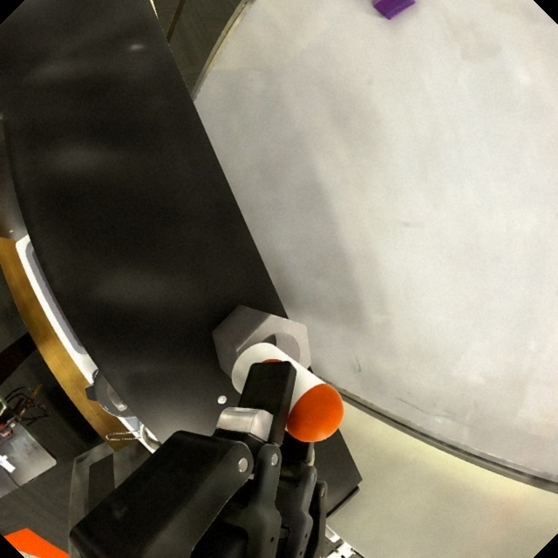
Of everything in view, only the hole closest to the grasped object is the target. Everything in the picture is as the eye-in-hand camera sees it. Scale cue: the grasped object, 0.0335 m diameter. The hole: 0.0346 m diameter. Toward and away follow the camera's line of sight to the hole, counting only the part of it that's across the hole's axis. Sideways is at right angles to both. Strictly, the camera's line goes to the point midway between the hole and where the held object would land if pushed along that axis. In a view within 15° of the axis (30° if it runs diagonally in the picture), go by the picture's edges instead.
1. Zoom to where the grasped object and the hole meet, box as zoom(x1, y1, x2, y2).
zoom(120, 200, 380, 460)
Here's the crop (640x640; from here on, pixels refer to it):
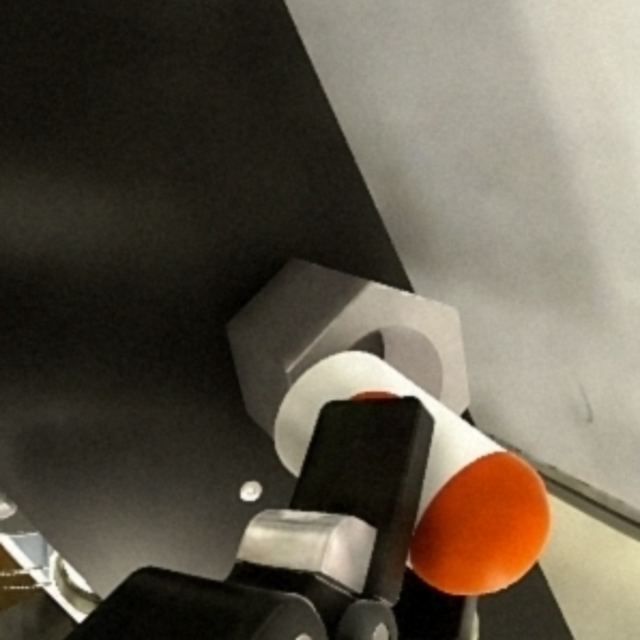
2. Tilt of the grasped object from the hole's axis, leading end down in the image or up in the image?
Up
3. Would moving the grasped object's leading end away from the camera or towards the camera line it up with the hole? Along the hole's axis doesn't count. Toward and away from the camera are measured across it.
Away
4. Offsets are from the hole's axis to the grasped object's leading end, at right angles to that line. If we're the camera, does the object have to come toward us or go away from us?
away from us
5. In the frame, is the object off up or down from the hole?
down
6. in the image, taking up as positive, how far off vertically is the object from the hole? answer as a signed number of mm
-12.0 mm
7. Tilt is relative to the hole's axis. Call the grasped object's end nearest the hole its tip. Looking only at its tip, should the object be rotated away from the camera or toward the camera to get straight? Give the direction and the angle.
Away from the camera, 10.3°
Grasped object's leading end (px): [336, 415]
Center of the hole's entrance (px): [388, 390]
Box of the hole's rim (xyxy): [327, 325, 442, 452]
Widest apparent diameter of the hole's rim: 133 px
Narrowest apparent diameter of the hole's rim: 107 px
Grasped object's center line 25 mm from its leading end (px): [404, 469]
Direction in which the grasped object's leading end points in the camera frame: [-0.61, -0.20, 0.77]
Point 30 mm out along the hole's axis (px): [461, 430]
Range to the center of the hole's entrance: 16.6 cm
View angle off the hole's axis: 37.4°
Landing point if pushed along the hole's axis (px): [321, 404]
